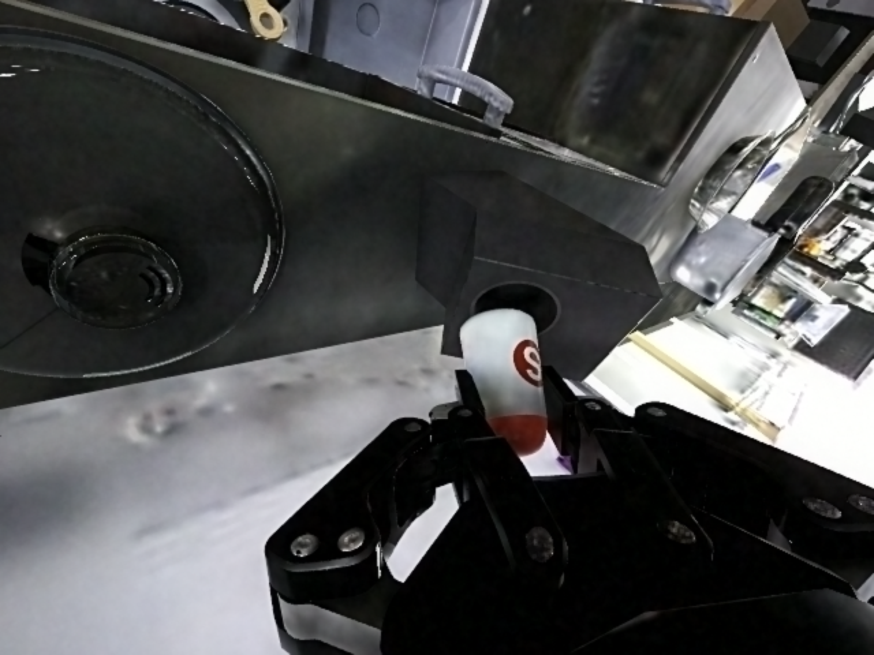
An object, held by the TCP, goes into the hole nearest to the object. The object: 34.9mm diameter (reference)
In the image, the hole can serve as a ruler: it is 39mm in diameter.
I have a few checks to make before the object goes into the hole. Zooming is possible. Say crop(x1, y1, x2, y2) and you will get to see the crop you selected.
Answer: crop(350, 220, 650, 520)
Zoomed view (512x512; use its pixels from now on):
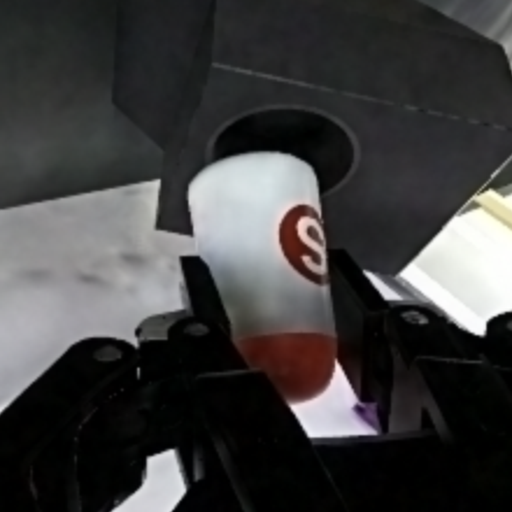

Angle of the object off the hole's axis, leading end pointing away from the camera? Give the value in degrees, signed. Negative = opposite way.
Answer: -14

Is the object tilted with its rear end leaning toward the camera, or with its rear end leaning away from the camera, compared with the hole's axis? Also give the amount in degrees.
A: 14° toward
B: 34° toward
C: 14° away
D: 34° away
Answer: C

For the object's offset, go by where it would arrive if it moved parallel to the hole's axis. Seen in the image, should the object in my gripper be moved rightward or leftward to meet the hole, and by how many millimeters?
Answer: Rightward, 8.5 mm

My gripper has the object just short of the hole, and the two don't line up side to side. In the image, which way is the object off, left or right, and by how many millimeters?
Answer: Left, 8.5 mm

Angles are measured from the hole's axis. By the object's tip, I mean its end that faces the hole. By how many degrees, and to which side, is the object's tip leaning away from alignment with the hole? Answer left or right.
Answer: 8 degrees, left

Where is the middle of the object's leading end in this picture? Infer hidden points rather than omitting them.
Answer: (249, 178)

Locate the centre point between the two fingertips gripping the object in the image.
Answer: (260, 283)

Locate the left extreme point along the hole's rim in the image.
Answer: (211, 160)

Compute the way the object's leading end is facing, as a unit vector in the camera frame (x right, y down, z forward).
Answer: [-0.06, -0.89, 0.45]

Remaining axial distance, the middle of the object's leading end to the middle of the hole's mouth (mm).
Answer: 6.9 mm

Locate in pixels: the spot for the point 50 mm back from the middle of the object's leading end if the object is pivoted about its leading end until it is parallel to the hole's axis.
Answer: (247, 346)

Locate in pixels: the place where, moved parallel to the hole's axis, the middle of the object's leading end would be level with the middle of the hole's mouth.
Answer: (250, 159)

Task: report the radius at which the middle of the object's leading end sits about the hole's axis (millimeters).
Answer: 8.5 mm
